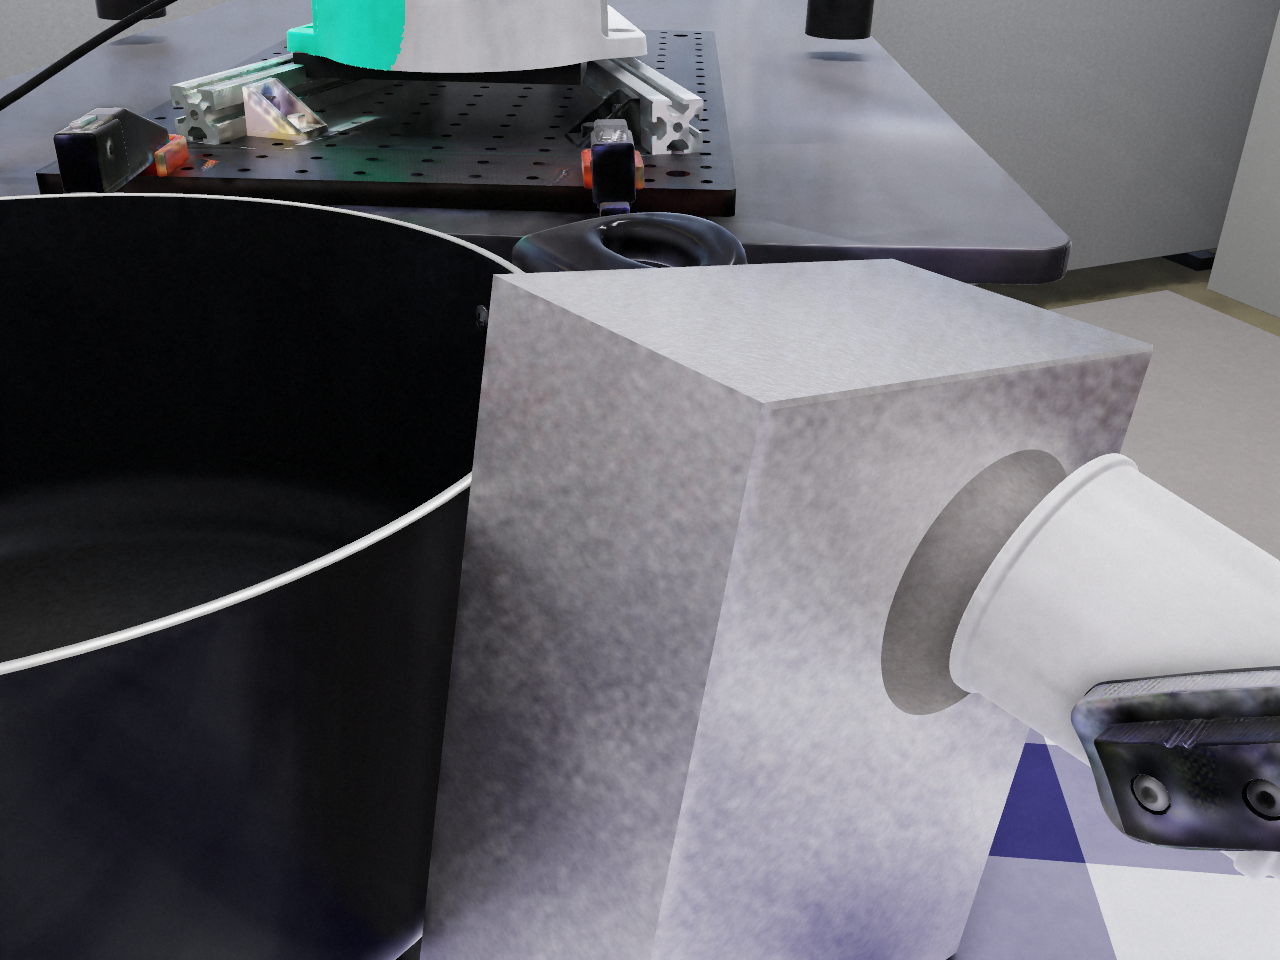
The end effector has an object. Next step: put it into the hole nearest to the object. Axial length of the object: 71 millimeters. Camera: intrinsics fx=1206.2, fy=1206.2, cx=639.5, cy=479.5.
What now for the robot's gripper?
Tilt the object's rear end 6.7 degrees up in the image and 7.3 degrees toward the camera, pivoting on its leading end. Shift the object 0.0062 m down in the image and 0.0057 m toward the camera. Then push it straight in.
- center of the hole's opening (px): [981, 585]
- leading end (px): [1041, 571]
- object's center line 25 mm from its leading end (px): [1182, 665]
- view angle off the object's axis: 73.8 degrees
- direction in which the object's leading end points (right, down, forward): [-0.66, -0.51, 0.55]
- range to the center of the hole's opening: 20.1 cm
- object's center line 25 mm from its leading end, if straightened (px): [1188, 645]
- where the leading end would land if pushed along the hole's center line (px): [1013, 558]
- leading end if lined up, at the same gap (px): [1008, 599]
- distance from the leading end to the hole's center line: 0.0085 m
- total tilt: 9.9 degrees
